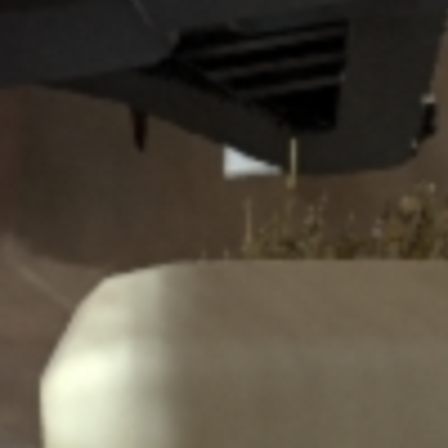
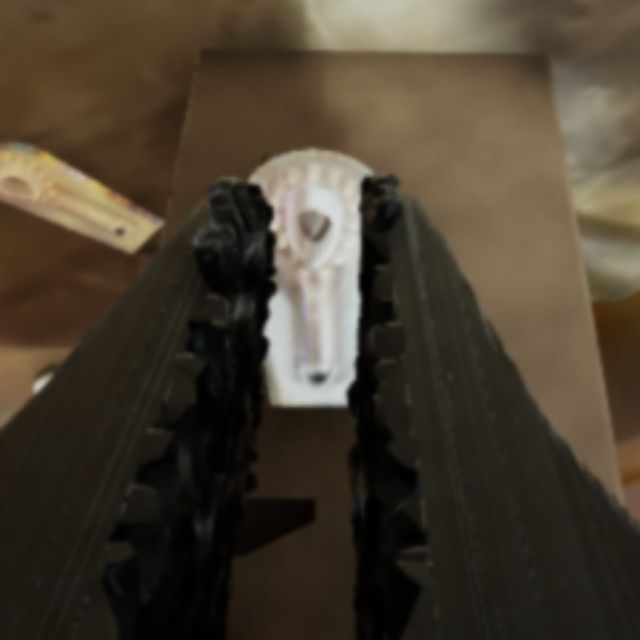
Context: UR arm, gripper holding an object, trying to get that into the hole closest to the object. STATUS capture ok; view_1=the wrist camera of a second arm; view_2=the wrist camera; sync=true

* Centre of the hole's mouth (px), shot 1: [138, 98]
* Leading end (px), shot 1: [225, 148]
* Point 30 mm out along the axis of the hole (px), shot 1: [347, 42]
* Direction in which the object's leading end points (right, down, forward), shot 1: [-0.96, 0.19, 0.20]
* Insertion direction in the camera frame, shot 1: [-0.93, 0.23, 0.29]
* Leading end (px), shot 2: [318, 402]
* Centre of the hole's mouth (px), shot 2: [233, 526]
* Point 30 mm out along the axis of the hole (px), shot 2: [214, 311]
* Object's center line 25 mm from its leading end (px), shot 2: [313, 184]
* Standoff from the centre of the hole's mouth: 10 mm
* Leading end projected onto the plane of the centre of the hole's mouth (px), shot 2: [319, 468]
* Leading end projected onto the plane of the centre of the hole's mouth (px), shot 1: [155, 166]
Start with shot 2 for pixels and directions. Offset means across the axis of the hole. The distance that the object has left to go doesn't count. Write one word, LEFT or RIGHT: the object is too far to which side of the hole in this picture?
RIGHT
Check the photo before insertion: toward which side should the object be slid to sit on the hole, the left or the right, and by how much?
The left, 8 mm
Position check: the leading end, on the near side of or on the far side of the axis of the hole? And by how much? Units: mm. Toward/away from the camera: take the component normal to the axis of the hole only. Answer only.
Far side, 4 mm
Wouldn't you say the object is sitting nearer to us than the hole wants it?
No
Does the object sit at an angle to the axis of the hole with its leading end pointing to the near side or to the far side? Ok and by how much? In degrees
Near side, 6°
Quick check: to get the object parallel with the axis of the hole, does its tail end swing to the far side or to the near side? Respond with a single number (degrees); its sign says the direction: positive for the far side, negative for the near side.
-6
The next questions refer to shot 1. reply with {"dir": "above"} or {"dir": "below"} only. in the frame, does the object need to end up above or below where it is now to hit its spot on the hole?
{"dir": "above"}
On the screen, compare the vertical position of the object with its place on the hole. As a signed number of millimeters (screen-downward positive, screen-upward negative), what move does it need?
-9 mm
